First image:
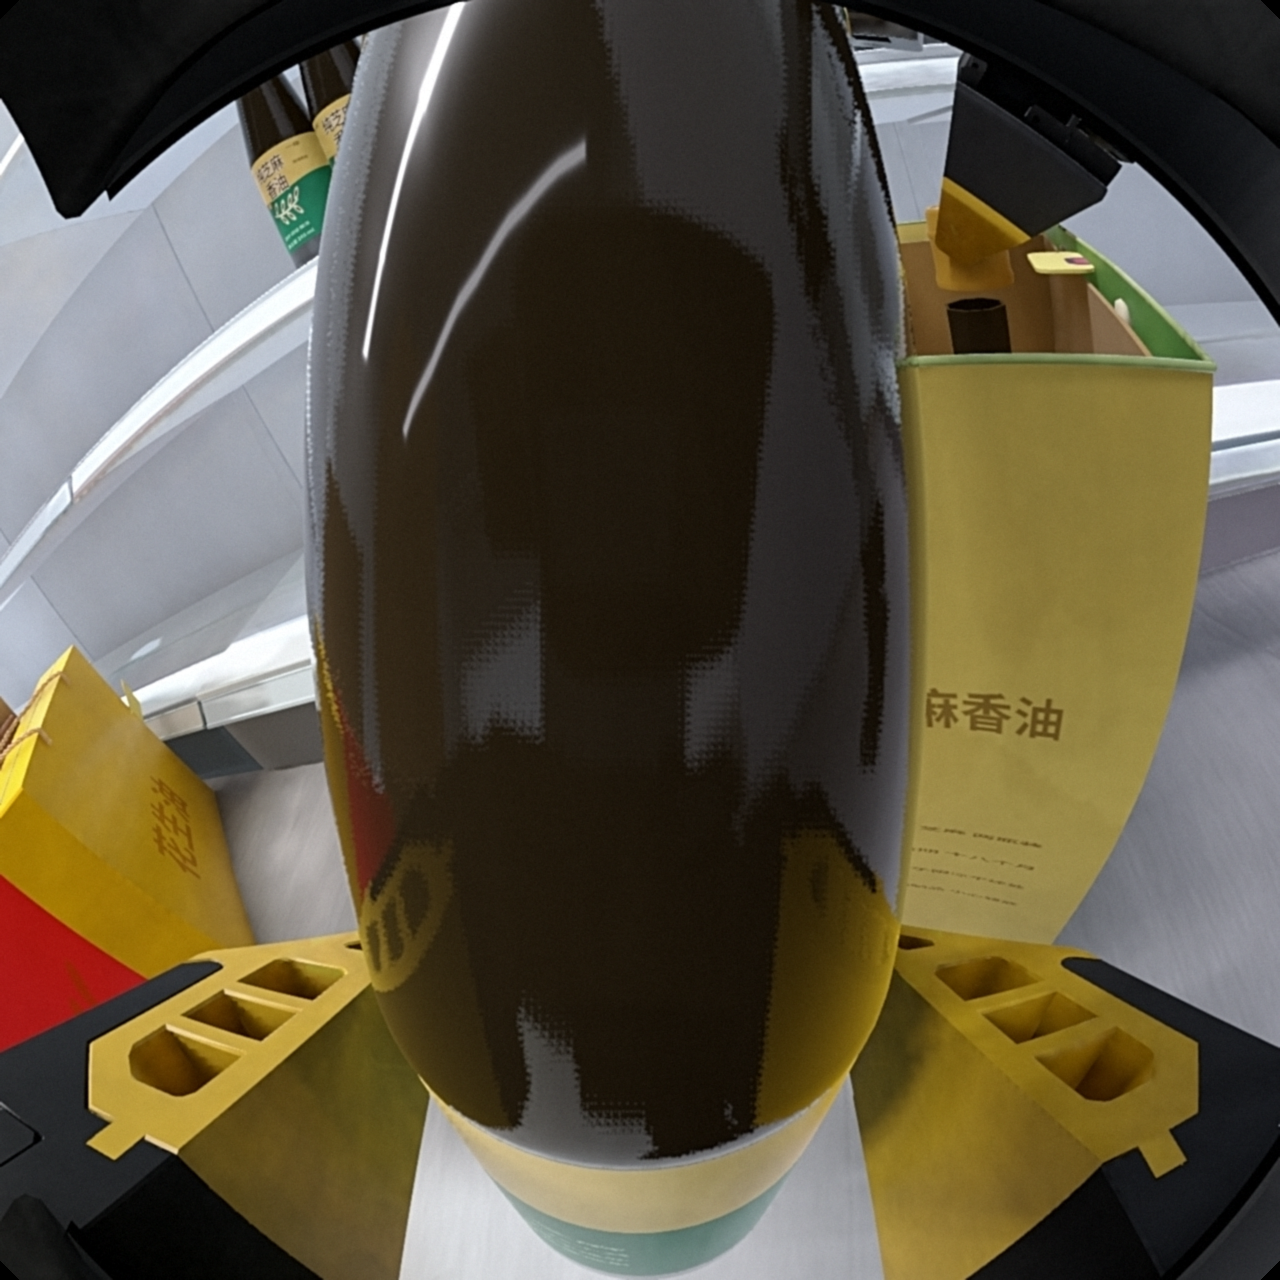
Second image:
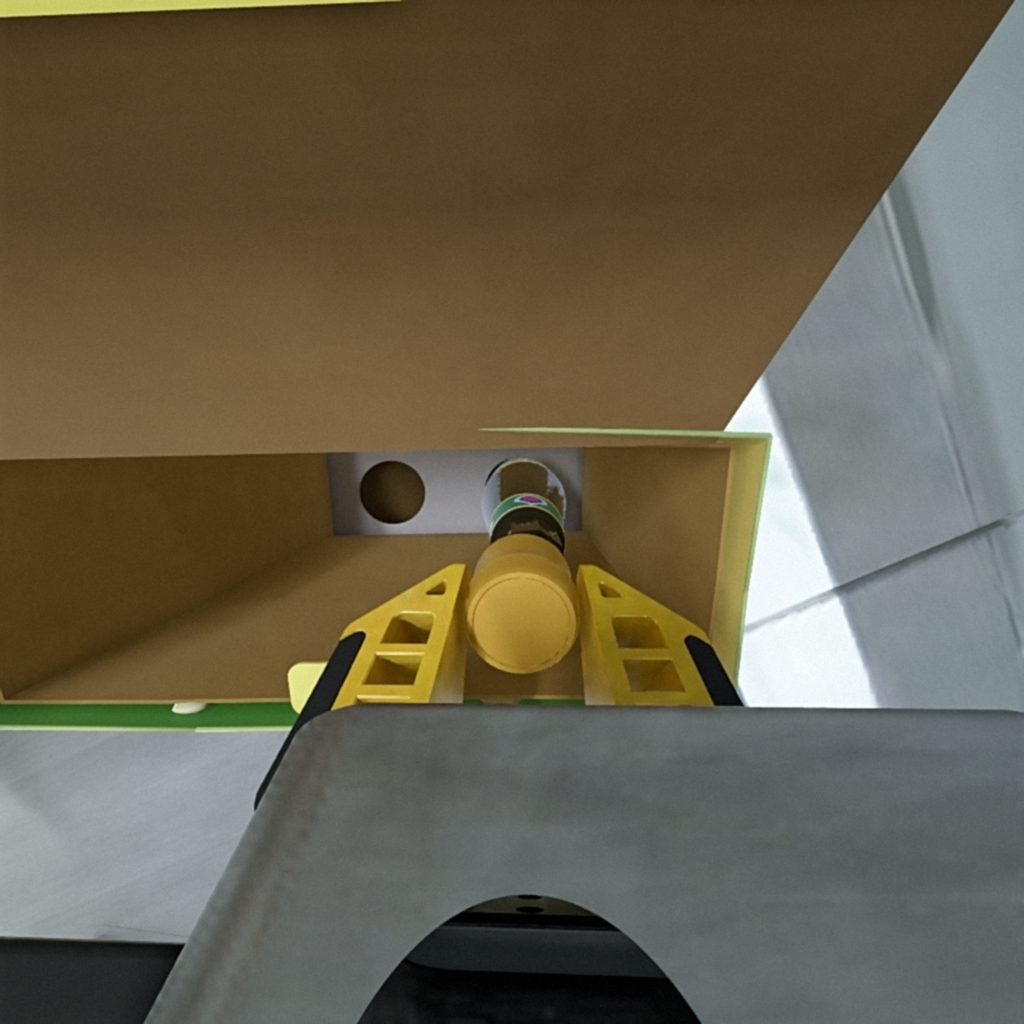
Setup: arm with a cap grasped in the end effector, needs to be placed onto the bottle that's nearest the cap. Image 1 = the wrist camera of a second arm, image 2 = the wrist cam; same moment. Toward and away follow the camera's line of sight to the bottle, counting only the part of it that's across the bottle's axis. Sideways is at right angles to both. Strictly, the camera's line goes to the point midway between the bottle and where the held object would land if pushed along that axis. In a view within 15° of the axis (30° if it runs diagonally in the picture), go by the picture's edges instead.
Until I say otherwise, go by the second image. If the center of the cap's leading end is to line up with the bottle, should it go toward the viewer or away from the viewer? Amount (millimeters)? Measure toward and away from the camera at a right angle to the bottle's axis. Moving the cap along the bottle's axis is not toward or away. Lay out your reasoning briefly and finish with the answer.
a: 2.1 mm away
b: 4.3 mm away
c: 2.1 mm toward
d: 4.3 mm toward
The second image: leading end at (522, 579), bottle at (529, 564)
The first image: leading end at (975, 282), bottle at (974, 304)
Let g be the gap along the axis, d the offset away from the second image's camera, and s the offset to the right in the second image
s ≈ -3.1 mm
In the second image it looks 5.1 mm out along the axis: 0.31 g + 0.95 d + 0.03 s = 5.1
In the first image it looks 9.4 mm out along the axis: 0.98 g + 0.01 d + 0.22 s = 9.4
Solving: g = 10.3 mm, d = 2.1 mm
Final answer: c

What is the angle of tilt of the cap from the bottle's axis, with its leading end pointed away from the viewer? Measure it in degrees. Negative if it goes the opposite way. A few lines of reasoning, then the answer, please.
If it were straight, the cap would be seen about 20° from end-on
It's seen about 21° from end-on
Its back end leans 21 - 20 = 1° away from the viewer, so its leading end points toward the viewer
Final answer: -1
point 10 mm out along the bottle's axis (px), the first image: (970, 282)
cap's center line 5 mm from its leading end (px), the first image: (973, 271)
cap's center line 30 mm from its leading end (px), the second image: (521, 617)
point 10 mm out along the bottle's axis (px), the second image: (530, 573)
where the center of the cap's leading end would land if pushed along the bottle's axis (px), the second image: (522, 570)
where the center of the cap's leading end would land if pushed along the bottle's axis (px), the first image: (979, 305)

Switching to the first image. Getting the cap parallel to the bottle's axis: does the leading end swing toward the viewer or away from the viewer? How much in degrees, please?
toward, 1°

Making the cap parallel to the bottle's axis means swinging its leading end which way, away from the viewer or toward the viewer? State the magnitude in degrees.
toward, 1°
